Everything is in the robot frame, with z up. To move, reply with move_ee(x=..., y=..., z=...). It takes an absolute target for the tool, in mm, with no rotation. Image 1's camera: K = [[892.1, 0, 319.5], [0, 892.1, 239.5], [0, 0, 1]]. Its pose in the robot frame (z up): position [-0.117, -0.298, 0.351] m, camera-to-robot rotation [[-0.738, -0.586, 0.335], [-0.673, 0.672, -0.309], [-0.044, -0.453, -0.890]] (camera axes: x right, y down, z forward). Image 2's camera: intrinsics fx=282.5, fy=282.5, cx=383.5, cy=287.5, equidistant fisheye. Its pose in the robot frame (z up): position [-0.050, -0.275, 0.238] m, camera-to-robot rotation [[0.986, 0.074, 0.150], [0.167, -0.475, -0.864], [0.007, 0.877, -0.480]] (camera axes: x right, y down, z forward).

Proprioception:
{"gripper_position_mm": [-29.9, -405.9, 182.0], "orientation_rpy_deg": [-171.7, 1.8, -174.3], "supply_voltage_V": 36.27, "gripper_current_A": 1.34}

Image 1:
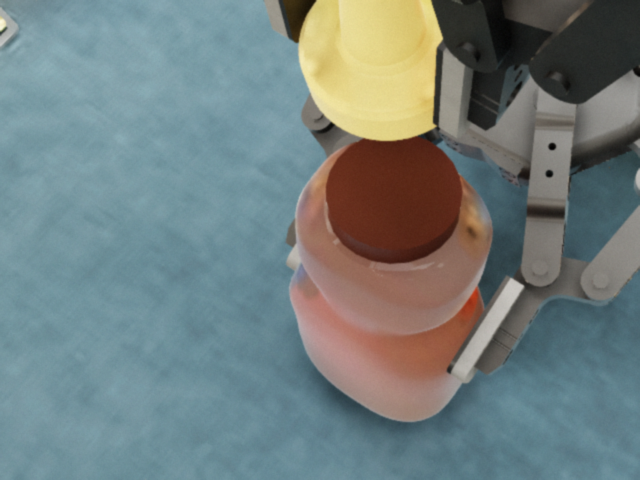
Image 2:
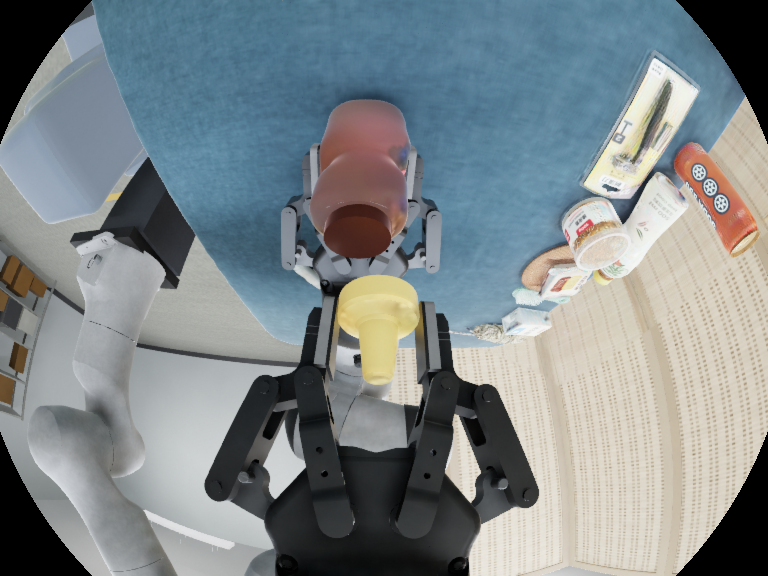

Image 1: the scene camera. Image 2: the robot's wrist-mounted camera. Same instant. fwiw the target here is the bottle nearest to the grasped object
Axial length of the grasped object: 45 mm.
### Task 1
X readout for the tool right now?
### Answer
-29.9 mm
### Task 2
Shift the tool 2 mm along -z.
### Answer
move_ee(x=-29.9, y=-405.9, z=180.0)
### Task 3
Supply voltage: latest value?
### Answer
36.27 V
